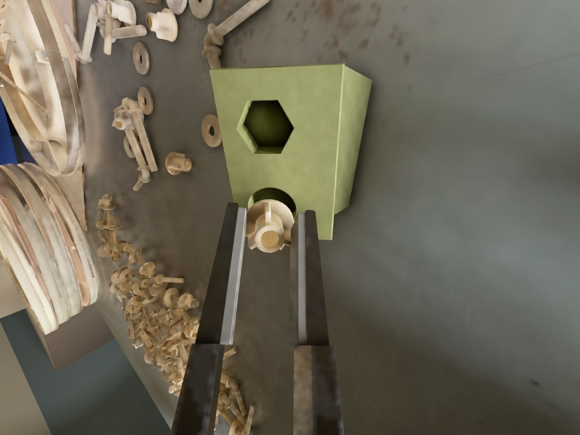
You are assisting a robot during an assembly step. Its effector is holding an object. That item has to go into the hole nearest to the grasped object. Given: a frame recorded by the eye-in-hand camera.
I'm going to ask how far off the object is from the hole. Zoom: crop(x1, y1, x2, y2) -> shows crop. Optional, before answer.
crop(230, 170, 350, 290)
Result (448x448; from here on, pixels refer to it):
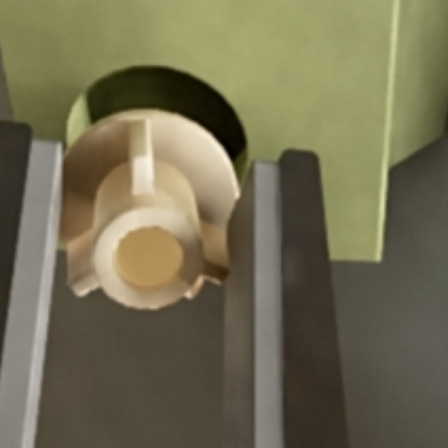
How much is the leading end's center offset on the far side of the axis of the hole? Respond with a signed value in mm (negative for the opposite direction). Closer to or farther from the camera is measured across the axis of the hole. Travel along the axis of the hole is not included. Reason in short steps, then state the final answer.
Leading end at (145,197), hole at (157,148)
Gap along the axis ≈ 8.7 mm
Pushed straight in, it lands at (156,162)
Its miss has a component of 14.1 px farther from the camera
Scale that way ≈ 6.14 px/mm
Offset = 14.1 / 6.14 = 2.3 mm
=> 2.3
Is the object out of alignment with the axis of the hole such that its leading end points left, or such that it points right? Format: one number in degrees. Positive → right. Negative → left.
-7
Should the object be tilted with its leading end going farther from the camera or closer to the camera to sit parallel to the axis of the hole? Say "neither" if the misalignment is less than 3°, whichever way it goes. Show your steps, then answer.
Leading end at (145,197)
10 mm back along its center line: (146,228)
If it were straight, that would be at (129,243)
The difference has a component of 17.4 px closer to the camera
At about 6.61 px/mm, that's 17.4 / 6.61 = 2.6 mm
Its tail end leans asin(2.6 / 10) = 15° that way, so its leading end points farther from the camera
=> Closer
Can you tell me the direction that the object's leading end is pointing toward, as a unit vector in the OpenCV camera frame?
[-0.10, -0.35, 0.93]
